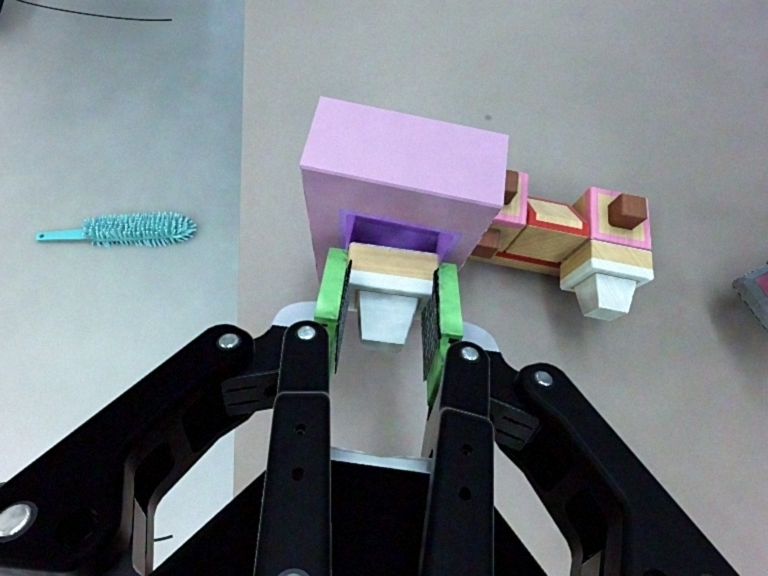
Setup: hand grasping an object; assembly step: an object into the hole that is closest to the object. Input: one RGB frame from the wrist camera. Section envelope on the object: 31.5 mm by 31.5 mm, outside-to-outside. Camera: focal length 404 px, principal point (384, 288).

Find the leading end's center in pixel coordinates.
(390, 264)
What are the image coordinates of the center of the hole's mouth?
(394, 248)
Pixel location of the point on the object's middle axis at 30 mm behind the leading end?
(381, 341)
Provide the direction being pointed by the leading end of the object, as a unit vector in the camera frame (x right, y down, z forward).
[0.11, -0.93, 0.35]
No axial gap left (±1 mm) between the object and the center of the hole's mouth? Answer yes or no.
No
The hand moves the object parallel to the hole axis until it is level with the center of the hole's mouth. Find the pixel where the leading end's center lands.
(393, 252)
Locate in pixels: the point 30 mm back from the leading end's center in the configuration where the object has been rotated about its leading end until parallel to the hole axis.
(376, 340)
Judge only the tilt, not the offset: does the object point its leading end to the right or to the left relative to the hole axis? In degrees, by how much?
Left, 3.5°
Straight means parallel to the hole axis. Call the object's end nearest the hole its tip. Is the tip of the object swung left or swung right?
It's swung left.
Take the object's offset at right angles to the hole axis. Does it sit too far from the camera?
Yes.
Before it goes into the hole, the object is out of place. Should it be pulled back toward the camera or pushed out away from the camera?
Pulled back
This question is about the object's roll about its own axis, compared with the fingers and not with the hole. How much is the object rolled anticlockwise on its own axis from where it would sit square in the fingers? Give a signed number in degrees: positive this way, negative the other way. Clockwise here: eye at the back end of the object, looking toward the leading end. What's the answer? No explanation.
0.0
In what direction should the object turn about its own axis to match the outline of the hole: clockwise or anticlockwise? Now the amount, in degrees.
Clockwise, 0.5°
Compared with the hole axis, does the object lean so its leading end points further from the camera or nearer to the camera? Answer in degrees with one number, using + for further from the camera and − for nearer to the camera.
-0.7
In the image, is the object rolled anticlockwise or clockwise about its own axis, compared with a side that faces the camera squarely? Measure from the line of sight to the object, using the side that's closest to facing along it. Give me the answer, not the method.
Clockwise
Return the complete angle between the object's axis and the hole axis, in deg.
3.6°
